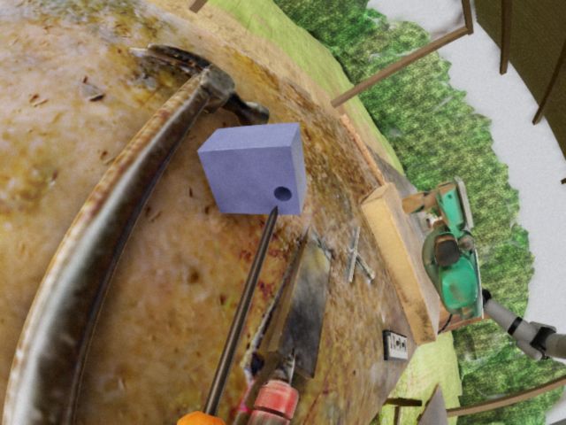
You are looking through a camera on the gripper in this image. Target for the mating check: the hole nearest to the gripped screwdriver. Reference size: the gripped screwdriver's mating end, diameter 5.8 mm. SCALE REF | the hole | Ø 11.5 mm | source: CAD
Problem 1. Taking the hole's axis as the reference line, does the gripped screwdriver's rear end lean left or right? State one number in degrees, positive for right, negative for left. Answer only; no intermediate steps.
0
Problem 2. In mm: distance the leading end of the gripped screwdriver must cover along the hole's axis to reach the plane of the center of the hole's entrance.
0.7 mm
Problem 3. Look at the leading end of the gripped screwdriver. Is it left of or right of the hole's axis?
left
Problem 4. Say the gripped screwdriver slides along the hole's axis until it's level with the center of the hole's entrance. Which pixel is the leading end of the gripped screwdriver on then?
(277, 205)
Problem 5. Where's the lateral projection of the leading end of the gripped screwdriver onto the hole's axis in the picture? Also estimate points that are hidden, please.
(282, 194)
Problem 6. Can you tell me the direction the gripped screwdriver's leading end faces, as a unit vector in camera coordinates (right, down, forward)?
[0.20, -0.67, 0.72]
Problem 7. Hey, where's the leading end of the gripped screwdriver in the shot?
(276, 206)
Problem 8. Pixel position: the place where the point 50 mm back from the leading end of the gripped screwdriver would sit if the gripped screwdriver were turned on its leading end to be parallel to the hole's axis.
(255, 269)
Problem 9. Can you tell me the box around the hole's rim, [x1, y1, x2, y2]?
[273, 186, 291, 201]
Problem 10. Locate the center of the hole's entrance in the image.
(282, 194)
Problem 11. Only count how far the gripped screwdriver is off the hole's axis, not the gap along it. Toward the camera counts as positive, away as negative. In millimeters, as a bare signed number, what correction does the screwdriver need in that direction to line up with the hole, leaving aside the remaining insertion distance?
10.7
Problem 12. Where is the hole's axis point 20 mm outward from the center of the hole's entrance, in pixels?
(275, 216)
